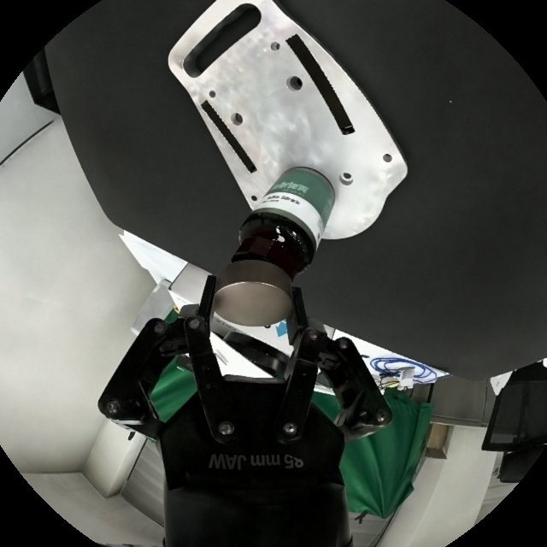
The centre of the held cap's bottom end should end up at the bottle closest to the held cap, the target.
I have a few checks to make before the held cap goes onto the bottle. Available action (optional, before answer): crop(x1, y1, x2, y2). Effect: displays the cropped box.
crop(190, 200, 330, 340)
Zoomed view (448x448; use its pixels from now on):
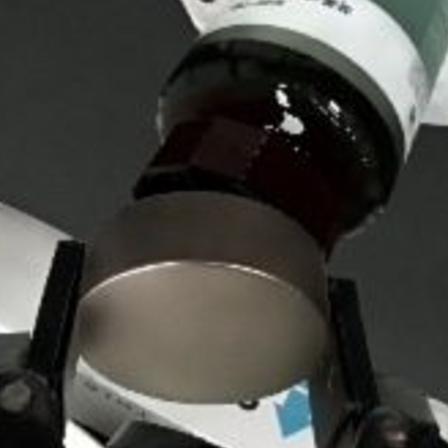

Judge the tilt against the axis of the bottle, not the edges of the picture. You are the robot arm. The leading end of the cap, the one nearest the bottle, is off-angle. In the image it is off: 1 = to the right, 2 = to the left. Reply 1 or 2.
2

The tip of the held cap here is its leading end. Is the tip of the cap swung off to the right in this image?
No.

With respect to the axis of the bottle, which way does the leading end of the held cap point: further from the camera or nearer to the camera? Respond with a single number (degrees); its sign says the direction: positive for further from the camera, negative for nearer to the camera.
15

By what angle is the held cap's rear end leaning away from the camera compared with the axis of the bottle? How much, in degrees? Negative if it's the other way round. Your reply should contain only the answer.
-15
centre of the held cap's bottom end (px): (203, 276)
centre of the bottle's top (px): (223, 236)
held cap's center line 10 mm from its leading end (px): (200, 313)
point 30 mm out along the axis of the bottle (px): (163, 345)
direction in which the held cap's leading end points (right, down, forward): [-0.01, -0.75, 0.66]
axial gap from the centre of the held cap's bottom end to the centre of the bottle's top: 11.9 mm
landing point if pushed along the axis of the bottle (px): (225, 236)
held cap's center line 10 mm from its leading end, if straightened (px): (182, 313)
